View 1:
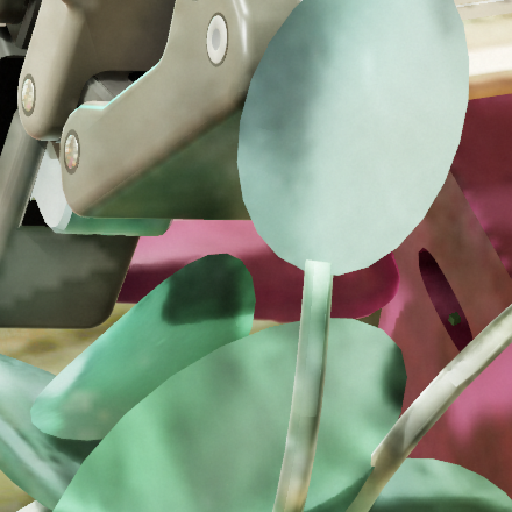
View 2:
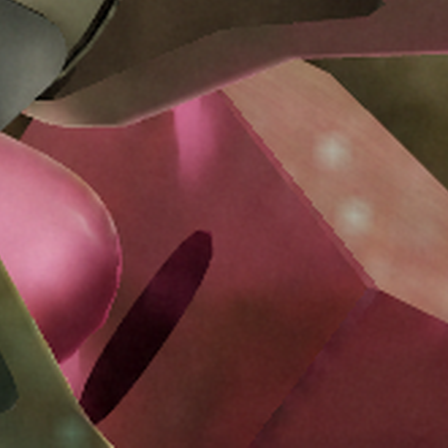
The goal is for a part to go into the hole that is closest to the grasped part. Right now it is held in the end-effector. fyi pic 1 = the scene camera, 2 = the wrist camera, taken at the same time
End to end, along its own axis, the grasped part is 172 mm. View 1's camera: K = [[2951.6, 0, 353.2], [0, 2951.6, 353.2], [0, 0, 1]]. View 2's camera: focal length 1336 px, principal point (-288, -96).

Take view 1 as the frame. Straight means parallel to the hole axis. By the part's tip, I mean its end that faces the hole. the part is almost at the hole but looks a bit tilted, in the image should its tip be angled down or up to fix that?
its tip should be angled up.
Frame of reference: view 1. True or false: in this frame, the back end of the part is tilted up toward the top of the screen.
True
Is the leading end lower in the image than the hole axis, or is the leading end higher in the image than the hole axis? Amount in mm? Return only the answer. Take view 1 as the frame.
higher, 7.1 mm
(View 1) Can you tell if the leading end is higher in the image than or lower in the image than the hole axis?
higher
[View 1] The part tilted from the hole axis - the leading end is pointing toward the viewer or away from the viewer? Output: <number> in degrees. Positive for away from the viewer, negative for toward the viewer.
-1
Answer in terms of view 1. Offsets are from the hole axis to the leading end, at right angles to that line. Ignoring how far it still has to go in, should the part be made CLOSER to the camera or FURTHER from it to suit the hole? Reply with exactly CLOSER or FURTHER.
FURTHER
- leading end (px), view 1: (397, 265)
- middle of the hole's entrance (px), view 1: (445, 303)
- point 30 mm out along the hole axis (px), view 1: (265, 334)
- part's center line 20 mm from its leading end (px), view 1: (272, 269)
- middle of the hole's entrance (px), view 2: (144, 328)
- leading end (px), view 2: (94, 331)
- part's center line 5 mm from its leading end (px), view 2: (50, 305)
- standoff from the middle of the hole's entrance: 8.8 mm
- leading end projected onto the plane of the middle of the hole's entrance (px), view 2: (179, 371)
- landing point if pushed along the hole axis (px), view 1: (450, 256)
